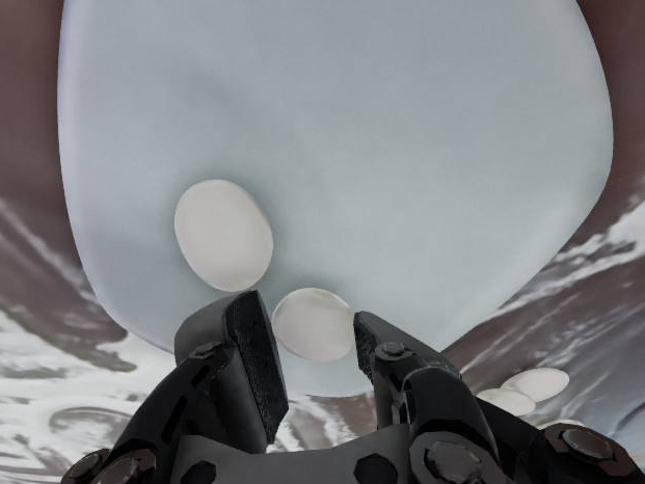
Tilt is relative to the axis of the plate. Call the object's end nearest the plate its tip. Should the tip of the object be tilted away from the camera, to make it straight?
No
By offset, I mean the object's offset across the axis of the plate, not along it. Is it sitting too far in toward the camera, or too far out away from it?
Too far out away from it
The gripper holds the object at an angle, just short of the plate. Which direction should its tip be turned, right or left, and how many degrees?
Left, 4.9 degrees
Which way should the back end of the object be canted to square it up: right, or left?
It should be canted right.
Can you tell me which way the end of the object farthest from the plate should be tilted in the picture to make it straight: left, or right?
Right
